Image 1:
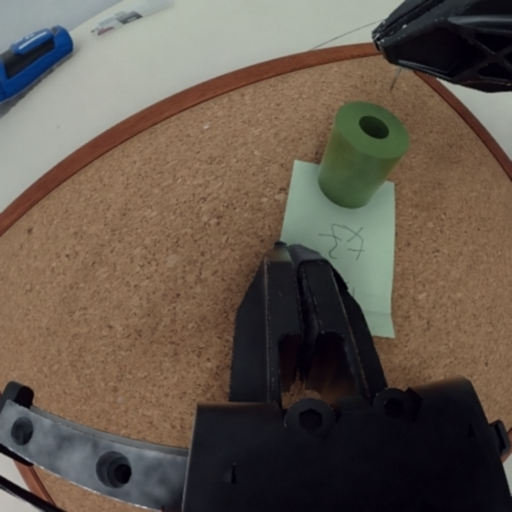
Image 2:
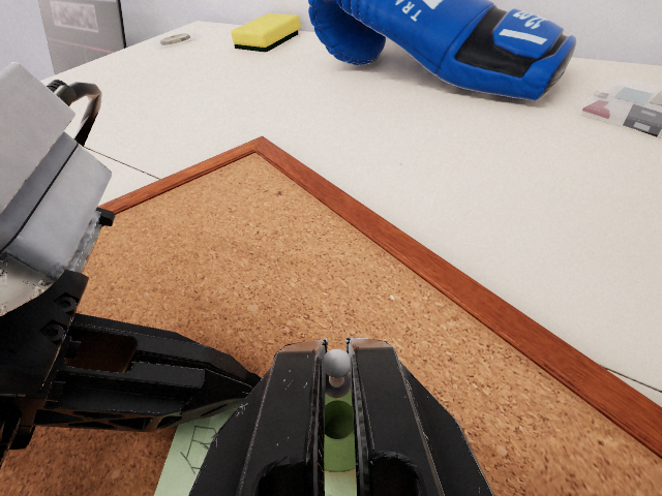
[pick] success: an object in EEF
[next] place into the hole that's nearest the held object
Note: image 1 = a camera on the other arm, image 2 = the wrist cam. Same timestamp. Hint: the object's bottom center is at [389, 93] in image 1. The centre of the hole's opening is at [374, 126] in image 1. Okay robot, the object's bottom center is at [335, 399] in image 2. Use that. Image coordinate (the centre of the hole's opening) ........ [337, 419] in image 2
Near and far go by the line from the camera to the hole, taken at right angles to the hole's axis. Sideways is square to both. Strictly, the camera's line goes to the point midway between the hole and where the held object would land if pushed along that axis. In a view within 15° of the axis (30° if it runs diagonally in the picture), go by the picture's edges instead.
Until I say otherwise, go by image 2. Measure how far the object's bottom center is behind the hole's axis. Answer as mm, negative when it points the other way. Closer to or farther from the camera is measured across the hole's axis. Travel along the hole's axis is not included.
0

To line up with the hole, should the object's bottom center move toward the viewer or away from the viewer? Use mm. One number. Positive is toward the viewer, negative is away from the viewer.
0

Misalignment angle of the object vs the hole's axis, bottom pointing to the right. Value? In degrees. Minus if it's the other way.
-5

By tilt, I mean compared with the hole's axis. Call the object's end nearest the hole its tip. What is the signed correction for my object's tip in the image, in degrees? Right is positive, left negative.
5°
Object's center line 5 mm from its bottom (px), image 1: [394, 80]
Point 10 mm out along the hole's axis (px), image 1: [383, 107]
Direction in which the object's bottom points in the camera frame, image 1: [-0.01, 0.36, 0.93]
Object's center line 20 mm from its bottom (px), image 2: [336, 368]
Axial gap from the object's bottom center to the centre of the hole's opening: 16 mm
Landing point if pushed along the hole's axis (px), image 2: [340, 419]
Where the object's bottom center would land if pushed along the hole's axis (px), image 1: [374, 125]
